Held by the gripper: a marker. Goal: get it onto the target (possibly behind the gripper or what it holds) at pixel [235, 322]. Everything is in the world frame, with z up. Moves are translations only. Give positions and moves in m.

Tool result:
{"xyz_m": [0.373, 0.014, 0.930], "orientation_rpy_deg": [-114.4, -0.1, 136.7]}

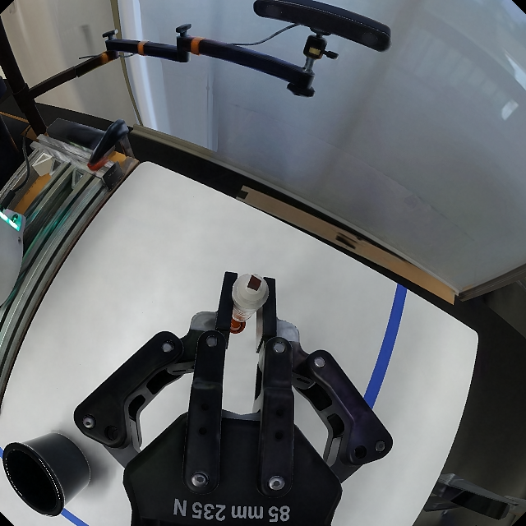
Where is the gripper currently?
[0.373, 0.014, 0.930]
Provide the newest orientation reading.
[-114.4, -0.1, 136.7]
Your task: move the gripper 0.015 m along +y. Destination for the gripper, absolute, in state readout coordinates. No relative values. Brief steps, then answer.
Now at [0.373, 0.014, 0.930]
Move by [0.000, 0.015, 0.000]
x: 0.373 + 0.000 = 0.373
y: 0.014 + 0.015 = 0.029
z: 0.930 + 0.000 = 0.930
Answer: [0.373, 0.029, 0.930]
